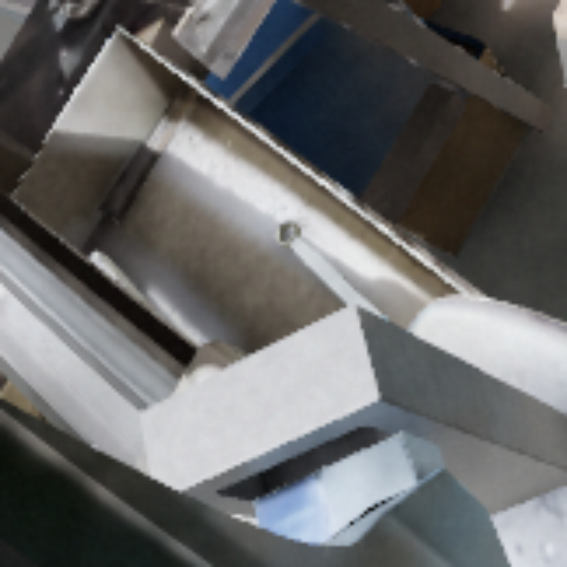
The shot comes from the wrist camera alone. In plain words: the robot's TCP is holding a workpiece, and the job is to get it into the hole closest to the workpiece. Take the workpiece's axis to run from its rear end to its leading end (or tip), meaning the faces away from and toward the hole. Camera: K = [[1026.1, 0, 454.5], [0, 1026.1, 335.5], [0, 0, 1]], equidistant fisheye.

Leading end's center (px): (345, 473)
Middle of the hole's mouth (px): (311, 467)
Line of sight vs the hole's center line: 72°
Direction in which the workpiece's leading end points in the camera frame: [-0.28, -0.86, 0.41]
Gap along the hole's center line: 2.8 mm
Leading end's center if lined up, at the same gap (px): (315, 483)
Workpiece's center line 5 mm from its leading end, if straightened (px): (353, 502)
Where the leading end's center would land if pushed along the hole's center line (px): (341, 457)
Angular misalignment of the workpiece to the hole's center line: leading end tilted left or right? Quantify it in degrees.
1° left
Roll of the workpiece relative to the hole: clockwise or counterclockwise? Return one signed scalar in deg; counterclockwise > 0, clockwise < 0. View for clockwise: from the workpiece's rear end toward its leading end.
-2
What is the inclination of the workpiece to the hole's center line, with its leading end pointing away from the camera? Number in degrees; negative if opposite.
2
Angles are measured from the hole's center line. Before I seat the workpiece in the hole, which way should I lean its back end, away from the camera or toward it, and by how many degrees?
Away from the camera, by 2 degrees.
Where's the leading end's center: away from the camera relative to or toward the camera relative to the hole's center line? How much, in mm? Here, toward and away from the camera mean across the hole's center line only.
1.3 mm toward
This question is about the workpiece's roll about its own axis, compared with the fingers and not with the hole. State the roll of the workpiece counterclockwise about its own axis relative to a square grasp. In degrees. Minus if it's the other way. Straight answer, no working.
0
